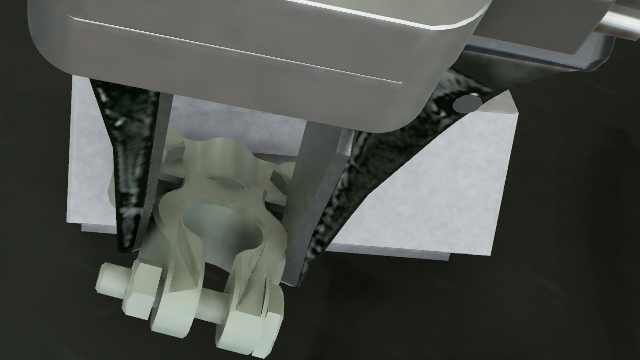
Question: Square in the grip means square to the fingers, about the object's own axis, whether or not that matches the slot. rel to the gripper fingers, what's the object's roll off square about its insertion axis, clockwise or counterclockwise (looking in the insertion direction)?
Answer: clockwise

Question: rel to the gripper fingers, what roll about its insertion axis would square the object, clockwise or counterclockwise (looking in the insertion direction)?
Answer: counterclockwise

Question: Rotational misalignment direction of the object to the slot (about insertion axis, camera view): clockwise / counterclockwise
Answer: clockwise

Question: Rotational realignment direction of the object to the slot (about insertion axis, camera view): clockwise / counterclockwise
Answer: counterclockwise

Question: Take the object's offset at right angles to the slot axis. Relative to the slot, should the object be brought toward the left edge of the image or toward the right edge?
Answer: It should be brought toward the right edge.

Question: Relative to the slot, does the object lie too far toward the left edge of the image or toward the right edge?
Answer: It lies too far toward the left edge.

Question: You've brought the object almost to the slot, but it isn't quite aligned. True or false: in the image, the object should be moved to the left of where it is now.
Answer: False

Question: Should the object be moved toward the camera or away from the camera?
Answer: away from the camera

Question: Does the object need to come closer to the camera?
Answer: No.

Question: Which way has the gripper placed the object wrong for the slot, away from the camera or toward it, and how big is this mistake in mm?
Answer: Toward the camera, 2 mm.
